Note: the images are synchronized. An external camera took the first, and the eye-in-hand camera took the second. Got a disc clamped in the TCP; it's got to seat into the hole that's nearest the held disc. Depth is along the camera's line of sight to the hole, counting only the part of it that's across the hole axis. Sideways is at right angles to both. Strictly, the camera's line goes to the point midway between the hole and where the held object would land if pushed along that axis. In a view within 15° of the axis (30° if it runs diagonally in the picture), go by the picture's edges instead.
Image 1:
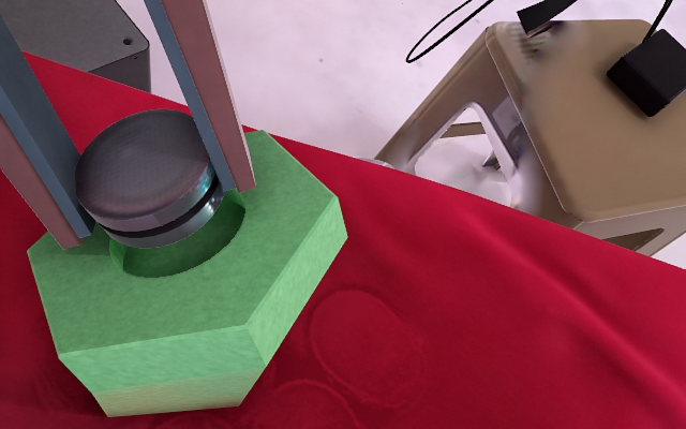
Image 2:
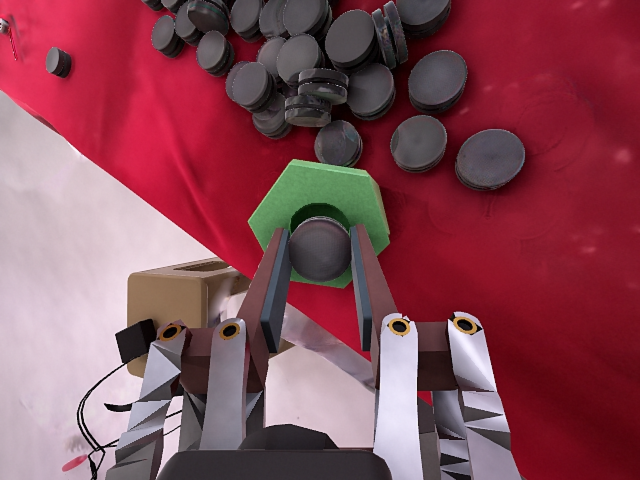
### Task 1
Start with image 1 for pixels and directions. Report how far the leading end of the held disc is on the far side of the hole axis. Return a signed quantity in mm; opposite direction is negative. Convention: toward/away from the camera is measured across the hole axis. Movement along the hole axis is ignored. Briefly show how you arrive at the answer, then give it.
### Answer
Image 1: leading end at x=163, y=192, hole at x=177, y=223
Image 2: leading end at x=320, y=245, hole at x=319, y=232
Let g be the gap along the axis, d the offset away from image 1's camera, and s the offset to the right in image 1
s ≈ 0.4 mm
In image 1 it looks 8.5 mm out along the axis: 0.79 g + 0.61 d = 8.5
In image 2 it looks 7.2 mm out along the axis: 0.4 g + 0.84 d + 0.38 s = 7.2
Solving: g = 6.8 mm, d = 5.2 mm
Final answer: 5.2

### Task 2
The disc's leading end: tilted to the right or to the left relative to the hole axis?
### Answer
Right

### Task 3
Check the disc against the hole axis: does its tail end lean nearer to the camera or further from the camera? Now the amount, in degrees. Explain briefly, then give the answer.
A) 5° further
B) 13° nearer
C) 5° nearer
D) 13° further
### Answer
If it were straight, the disc would be seen about 56° from end-on
It's seen about 43° from end-on
Its tail end leans 56 - 43 = 13° nearer to the camera, so its leading end points further from the camera
Final answer: B
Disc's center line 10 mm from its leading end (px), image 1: x=146, y=167
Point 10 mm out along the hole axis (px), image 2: x=318, y=240
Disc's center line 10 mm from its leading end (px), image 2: x=320, y=250
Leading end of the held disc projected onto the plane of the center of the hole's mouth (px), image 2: x=321, y=240
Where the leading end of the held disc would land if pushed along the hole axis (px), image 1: x=173, y=211
